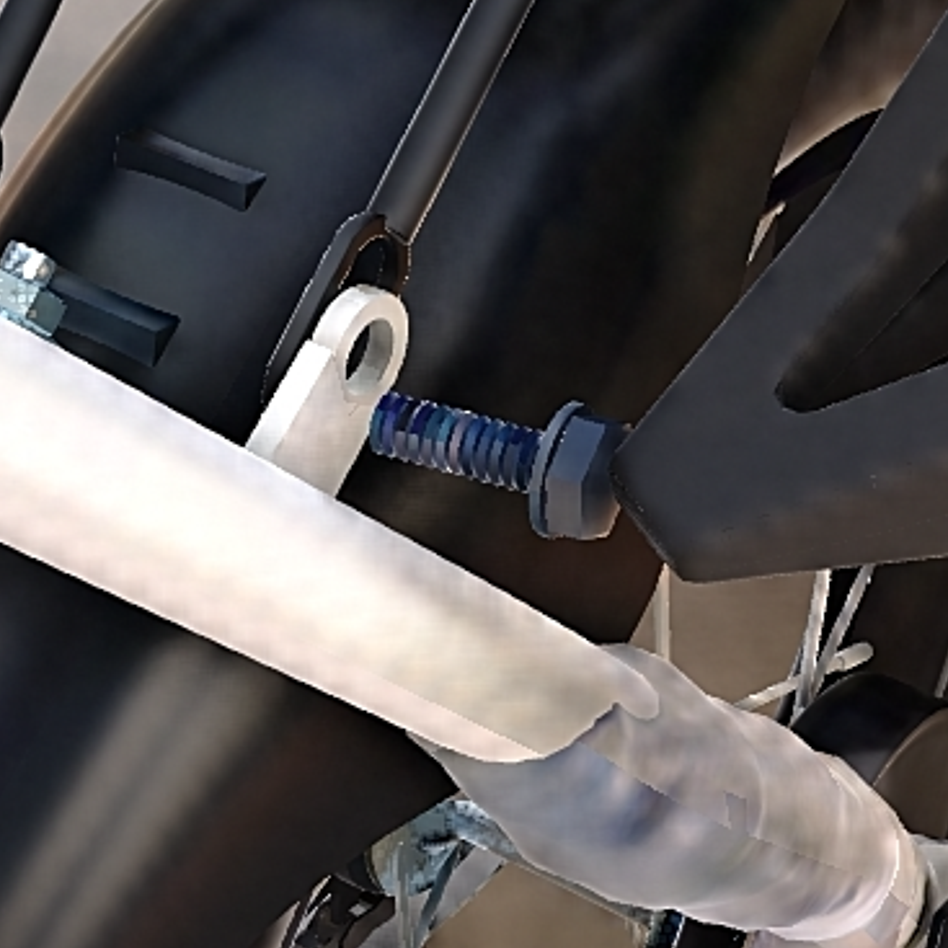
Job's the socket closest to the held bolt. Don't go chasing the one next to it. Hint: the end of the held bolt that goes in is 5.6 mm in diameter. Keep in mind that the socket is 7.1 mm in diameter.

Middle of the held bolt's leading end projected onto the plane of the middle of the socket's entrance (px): [329, 401]
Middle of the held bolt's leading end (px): [385, 422]
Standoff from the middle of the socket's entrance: 6 mm

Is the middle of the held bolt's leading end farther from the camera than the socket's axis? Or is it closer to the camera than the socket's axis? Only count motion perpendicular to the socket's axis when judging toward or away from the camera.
Closer

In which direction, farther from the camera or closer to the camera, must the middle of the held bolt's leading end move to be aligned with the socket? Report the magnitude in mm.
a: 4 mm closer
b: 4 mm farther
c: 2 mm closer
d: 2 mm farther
b
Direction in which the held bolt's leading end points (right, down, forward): [-0.91, -0.25, 0.32]

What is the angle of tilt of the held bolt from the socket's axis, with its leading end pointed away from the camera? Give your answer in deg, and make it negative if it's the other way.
-3.7

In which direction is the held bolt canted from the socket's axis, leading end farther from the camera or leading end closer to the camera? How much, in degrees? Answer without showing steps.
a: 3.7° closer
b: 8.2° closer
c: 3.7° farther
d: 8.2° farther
a

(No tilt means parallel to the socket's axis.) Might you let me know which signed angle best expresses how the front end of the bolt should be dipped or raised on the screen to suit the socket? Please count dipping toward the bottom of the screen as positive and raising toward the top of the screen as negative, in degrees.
-5.6°

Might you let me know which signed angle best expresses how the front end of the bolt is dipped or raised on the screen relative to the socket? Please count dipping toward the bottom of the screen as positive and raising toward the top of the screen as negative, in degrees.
+5.6°
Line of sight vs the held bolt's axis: 64.4°
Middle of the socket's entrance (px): [370, 357]
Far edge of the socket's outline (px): [388, 364]
